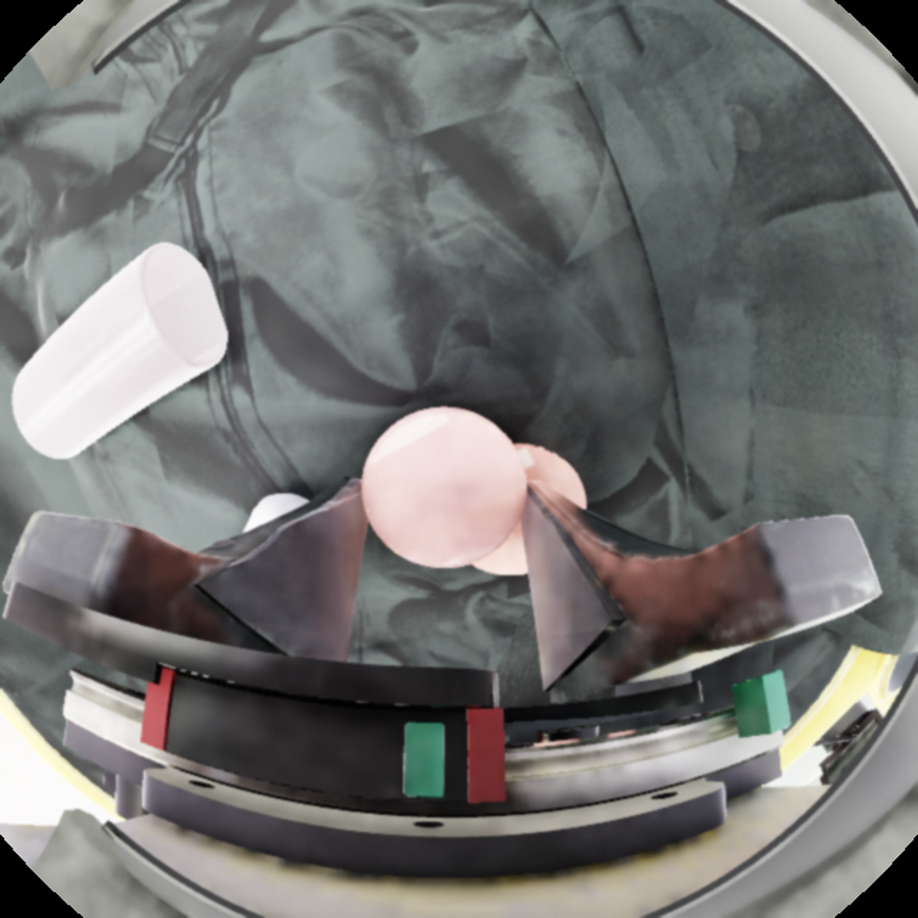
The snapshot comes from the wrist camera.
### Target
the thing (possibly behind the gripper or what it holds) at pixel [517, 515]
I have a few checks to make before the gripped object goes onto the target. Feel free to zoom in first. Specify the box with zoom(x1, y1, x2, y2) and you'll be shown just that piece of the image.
zoom(200, 140, 730, 670)
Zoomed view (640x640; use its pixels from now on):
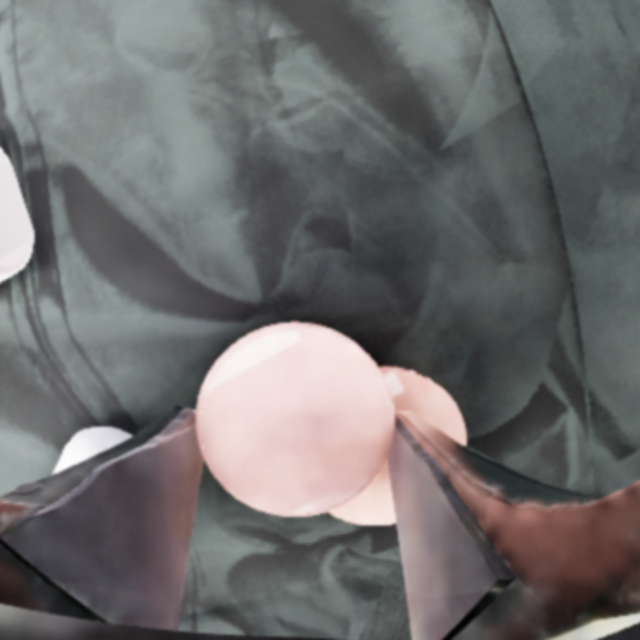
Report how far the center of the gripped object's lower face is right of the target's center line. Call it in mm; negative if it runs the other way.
-24.5
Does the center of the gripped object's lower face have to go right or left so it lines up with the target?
right
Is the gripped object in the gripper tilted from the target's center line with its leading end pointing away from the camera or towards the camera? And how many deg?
6.3 degrees away
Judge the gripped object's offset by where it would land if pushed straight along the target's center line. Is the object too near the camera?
Yes
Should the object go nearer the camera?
No
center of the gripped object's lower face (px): (295, 419)
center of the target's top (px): (383, 453)
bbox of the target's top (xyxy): [295, 368, 466, 526]
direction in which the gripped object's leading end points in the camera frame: [-0.04, -0.20, 0.98]
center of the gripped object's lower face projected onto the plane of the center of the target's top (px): (295, 409)
